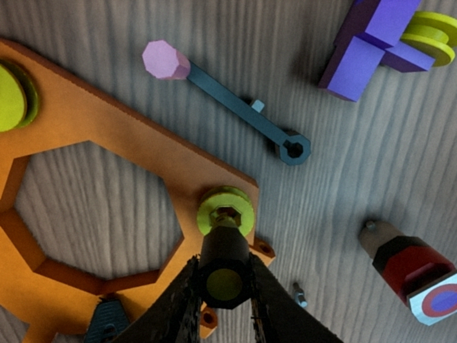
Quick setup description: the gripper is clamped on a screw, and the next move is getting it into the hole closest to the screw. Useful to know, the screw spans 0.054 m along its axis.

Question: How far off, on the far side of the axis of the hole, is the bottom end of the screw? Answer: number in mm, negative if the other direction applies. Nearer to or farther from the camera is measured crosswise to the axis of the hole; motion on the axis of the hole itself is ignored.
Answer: 0.1

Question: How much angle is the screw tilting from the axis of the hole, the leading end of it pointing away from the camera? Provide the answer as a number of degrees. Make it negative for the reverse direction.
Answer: 9.2

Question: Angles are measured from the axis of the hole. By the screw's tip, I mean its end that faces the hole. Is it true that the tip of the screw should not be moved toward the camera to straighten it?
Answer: No

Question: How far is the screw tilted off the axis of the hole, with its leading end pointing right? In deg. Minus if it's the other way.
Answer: 1.5

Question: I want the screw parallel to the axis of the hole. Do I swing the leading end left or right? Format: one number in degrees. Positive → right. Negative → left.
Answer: -1.5

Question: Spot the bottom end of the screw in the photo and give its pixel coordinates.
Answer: (224, 221)

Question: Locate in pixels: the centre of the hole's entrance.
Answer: (225, 220)

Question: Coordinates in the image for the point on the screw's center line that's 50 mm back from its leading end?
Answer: (224, 278)

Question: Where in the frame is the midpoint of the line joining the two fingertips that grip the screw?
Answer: (224, 268)

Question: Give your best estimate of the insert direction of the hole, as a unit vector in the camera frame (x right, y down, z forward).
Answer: [-0.05, -0.36, 0.93]

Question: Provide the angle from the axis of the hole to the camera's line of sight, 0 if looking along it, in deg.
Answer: 32.8°

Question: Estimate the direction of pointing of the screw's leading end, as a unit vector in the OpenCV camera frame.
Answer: [-0.01, -0.21, 0.98]

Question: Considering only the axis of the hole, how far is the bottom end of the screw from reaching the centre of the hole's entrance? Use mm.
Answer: 1.6 mm

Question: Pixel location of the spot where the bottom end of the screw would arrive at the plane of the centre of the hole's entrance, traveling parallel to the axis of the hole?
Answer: (224, 220)

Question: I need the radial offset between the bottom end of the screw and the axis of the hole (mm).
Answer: 0.5 mm
